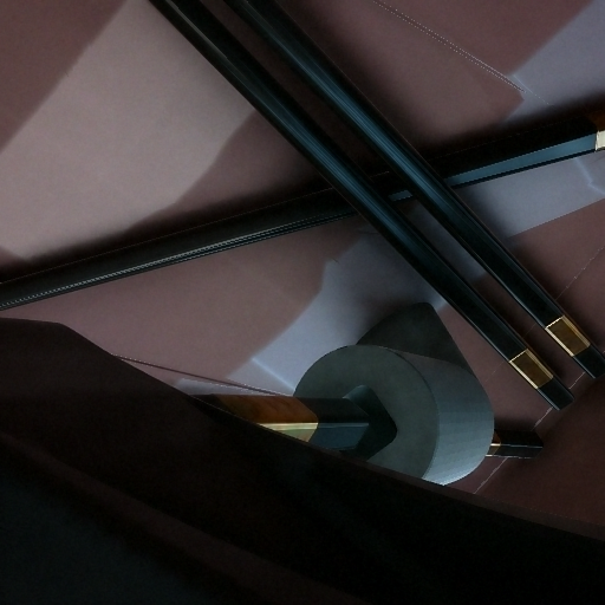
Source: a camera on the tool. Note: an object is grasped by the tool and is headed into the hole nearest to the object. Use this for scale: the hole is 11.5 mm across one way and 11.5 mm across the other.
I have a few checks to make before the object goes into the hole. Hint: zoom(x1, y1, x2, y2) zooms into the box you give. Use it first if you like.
zoom(270, 320, 470, 520)
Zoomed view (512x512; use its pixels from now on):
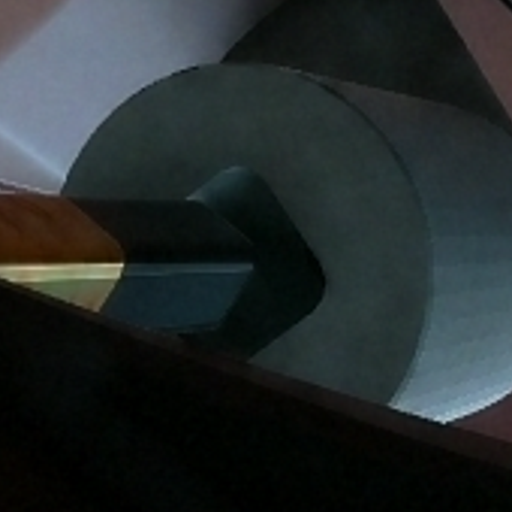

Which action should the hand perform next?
Tilt the object's back end 6° toward the viewer, pivoting on its leading end. Twist it 19° clockwise, as seen from its back end. Then guide it straight in.
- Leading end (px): x=205, y=264
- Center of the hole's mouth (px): x=228, y=269
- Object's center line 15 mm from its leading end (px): x=89, y=268
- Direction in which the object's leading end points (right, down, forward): [0.52, 0.13, 0.84]
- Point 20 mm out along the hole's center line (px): x=103, y=276
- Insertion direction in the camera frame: [0.44, 0.13, 0.89]
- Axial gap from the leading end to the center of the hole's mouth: 3.4 mm
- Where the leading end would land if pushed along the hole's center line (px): x=224, y=263
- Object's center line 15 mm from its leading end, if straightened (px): x=110, y=269
